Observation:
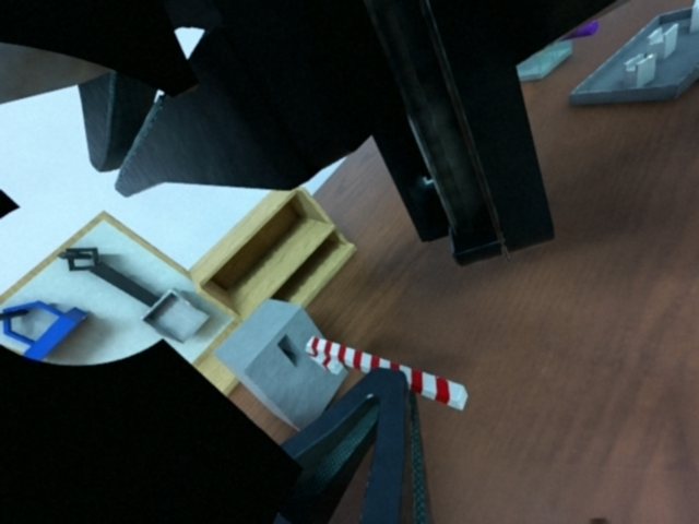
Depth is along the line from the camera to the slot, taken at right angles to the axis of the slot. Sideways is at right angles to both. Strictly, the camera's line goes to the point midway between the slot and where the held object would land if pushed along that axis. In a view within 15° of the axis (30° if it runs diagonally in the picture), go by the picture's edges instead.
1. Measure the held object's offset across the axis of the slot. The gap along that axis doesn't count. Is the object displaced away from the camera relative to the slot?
No
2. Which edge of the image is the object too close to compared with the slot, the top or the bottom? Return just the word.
top
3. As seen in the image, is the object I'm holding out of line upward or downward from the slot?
upward
